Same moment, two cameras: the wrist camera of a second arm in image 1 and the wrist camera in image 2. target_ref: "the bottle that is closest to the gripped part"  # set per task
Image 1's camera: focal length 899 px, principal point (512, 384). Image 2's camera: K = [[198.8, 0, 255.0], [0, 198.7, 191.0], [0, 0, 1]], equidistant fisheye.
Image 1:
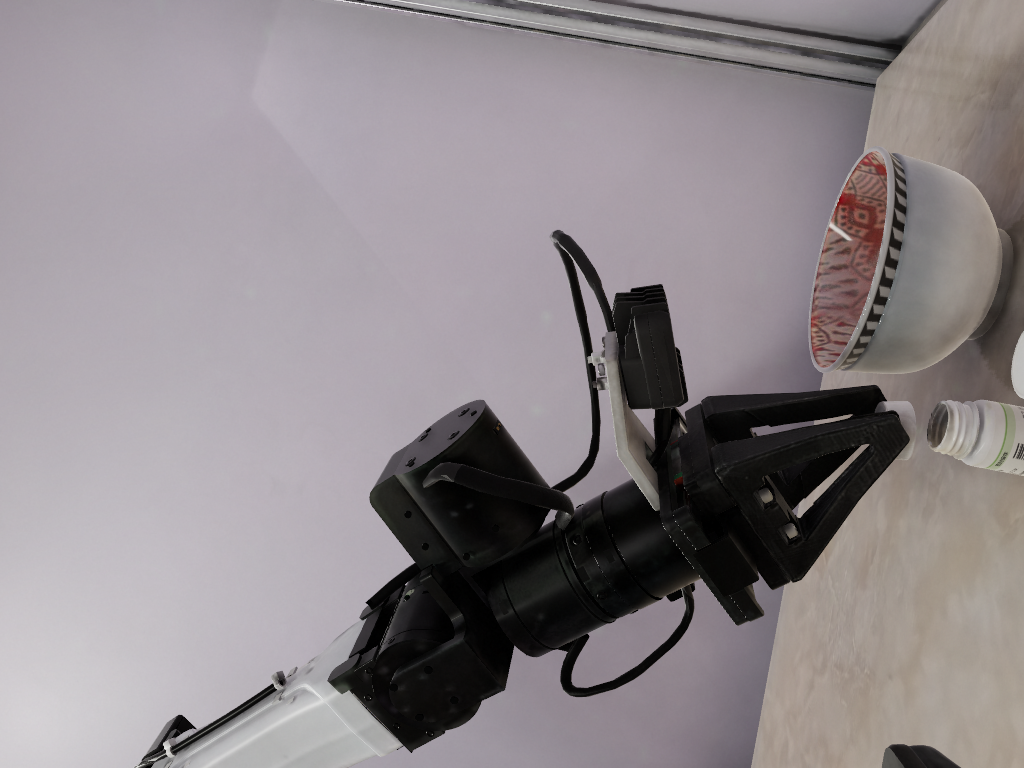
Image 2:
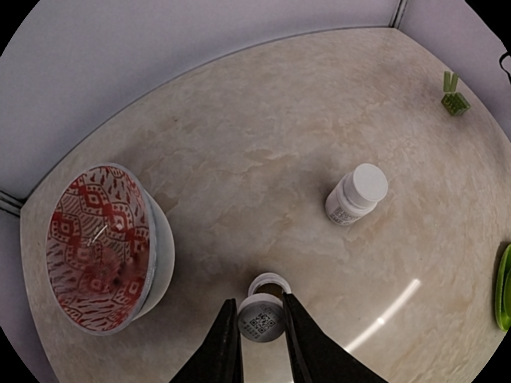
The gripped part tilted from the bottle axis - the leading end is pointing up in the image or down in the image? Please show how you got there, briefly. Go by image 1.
Leading end at (906, 430)
10 mm back along its center line: (883, 429)
If it were straight, that would be at (884, 426)
The difference has a component of 3.6 px down in the image
At about 2.25 px/mm, that's 3.6 / 2.25 = 1.6 mm
Its back end leans asin(1.6 / 10) = 9° that way, so its leading end points up in the image
So: Up

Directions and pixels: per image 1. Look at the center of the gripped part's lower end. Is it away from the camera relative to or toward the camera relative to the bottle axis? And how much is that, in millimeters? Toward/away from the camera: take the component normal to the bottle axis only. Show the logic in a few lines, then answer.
Leading end at (906, 430), bottle at (937, 425)
Gap along the axis ≈ 9.4 mm
Pushed straight on, it lands at (928, 434)
Its miss has a component of 7.3 px away from the camera
Scale that way ≈ 0.91 px/mm
Offset = 7.3 / 0.91 = 8.0 mm
So: 8.0 mm away

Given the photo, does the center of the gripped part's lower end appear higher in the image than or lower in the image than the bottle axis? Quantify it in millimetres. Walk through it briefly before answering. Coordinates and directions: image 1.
Leading end at (906, 430), bottle at (937, 425)
Gap along the axis ≈ 9.4 mm
Pushed straight on, it lands at (928, 434)
Its miss has a component of 10.7 px down in the image
Scale that way ≈ 2.29 px/mm
Offset = 10.7 / 2.29 = 4.7 mm
So: 4.7 mm lower
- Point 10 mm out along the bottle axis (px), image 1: (914, 421)
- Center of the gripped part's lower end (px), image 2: (262, 314)
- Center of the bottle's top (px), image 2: (270, 298)
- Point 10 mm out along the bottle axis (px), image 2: (270, 301)
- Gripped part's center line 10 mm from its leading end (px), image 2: (262, 321)
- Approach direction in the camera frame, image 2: [0.05, 0.37, 0.93]
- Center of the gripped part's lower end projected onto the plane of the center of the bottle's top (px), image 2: (262, 311)
